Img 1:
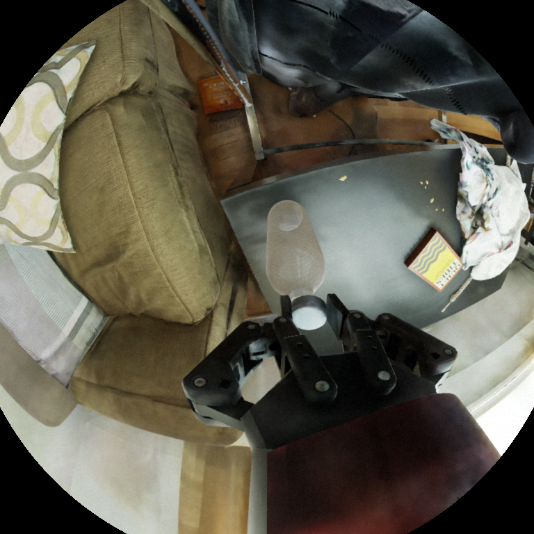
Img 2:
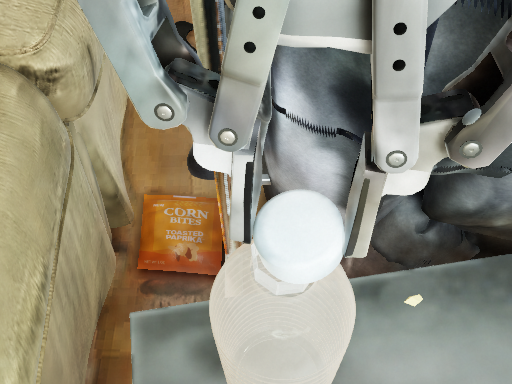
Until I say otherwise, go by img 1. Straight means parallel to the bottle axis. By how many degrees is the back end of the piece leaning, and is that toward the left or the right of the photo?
11°, toward the left.
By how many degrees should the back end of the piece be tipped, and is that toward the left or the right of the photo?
11°, toward the right.
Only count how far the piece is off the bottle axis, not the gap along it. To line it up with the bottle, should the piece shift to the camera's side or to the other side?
the other side
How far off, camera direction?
0.9 mm too close to the camera.
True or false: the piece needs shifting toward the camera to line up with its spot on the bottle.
False
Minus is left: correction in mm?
-5.6 mm
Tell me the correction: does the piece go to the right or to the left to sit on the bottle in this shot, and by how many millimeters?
To the left, 5.6 millimeters
